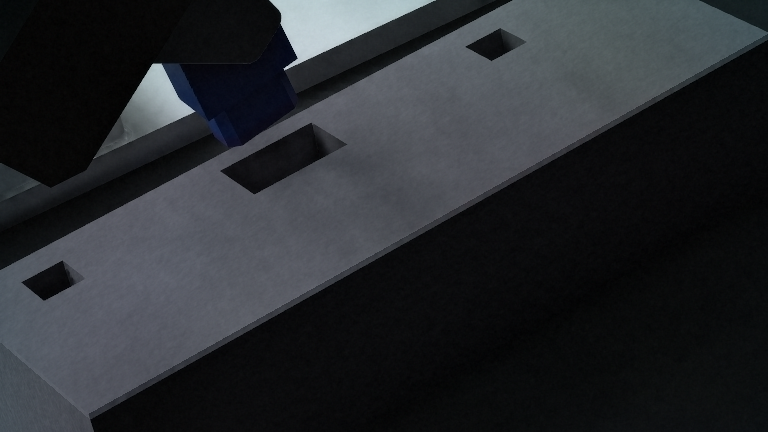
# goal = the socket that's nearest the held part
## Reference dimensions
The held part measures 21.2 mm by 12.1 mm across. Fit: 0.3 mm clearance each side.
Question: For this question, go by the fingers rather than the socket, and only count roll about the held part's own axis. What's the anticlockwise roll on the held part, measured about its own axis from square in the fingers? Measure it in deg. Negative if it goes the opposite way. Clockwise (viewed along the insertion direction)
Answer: 1

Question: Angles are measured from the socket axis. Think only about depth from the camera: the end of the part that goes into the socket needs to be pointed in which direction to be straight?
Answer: Toward the camera

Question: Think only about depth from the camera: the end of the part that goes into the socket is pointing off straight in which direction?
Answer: Away from the camera

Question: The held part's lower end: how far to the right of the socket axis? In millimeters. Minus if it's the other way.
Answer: -2.8

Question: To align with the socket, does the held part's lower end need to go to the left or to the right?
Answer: right

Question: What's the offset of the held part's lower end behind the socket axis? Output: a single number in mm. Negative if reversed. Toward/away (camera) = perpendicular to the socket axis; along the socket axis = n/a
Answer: 2.2

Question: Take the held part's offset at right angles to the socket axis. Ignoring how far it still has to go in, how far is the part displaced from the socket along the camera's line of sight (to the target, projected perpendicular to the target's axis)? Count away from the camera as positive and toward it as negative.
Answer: +2.2 mm

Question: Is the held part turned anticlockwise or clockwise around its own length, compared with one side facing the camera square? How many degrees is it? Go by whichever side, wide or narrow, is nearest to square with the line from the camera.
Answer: 16 degrees anticlockwise

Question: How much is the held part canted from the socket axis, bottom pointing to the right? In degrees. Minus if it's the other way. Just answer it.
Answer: 10

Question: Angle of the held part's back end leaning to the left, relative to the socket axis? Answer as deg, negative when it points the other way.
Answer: 10

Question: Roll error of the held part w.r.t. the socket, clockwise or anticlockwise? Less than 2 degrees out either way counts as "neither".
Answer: clockwise

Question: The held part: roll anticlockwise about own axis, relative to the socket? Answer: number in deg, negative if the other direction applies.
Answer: -3
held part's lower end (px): x=258, y=119
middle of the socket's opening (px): x=283, y=157
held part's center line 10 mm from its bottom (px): x=239, y=80
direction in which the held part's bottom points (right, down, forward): [0.35, 0.73, 0.59]
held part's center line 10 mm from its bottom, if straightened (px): x=247, y=75
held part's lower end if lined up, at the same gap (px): x=274, y=121
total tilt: 11 degrees
